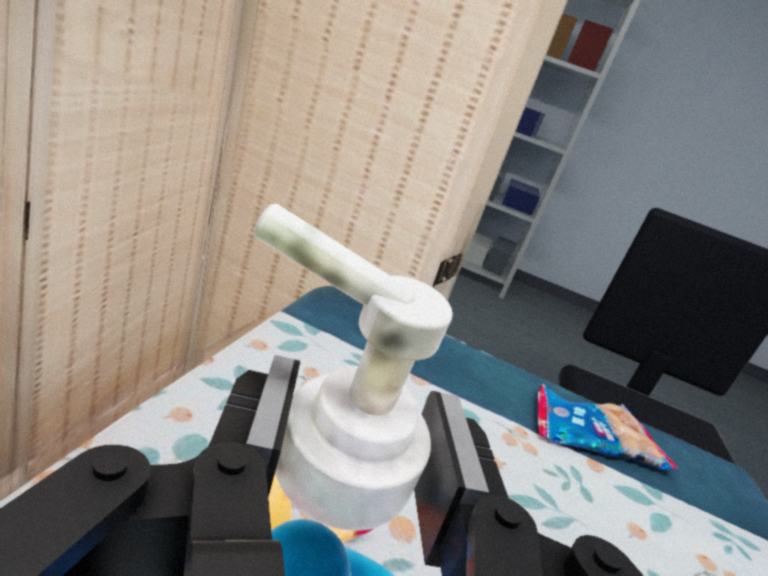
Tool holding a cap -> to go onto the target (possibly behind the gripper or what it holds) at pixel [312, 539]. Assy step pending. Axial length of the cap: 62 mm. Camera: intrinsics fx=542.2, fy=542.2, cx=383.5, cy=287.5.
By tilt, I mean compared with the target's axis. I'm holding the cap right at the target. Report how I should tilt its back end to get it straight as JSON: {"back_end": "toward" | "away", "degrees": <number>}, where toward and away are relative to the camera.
{"back_end": "away", "degrees": 7}

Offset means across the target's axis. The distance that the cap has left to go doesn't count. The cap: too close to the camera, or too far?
Too close

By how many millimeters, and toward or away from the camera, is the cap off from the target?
4 mm toward the camera.

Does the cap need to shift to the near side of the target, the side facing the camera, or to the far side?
far
